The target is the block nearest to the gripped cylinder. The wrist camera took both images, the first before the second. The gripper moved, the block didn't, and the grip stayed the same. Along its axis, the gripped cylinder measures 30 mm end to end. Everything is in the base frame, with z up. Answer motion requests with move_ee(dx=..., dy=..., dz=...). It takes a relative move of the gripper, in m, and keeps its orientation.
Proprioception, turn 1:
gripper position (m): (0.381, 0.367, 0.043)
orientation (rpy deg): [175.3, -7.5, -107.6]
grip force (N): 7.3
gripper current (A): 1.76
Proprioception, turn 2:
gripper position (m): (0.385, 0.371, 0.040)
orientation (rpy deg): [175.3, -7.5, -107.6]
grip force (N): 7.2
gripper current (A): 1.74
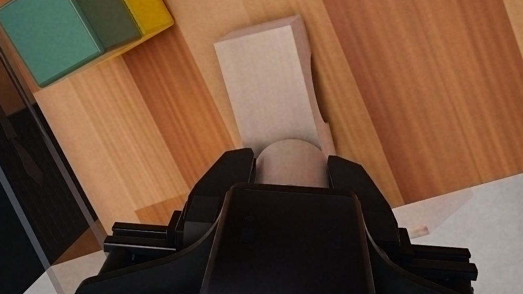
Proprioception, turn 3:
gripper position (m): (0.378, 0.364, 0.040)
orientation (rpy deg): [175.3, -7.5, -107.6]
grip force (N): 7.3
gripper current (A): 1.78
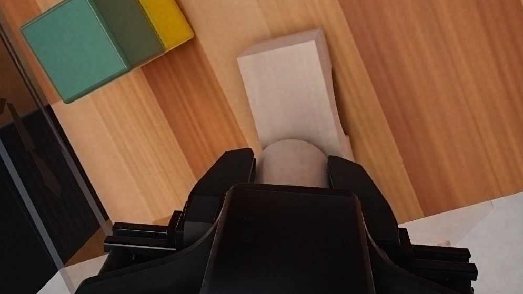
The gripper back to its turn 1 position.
move_ee(dx=0.003, dy=0.003, dz=0.003)
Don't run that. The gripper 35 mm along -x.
move_ee(dx=-0.035, dy=0.000, dz=0.000)
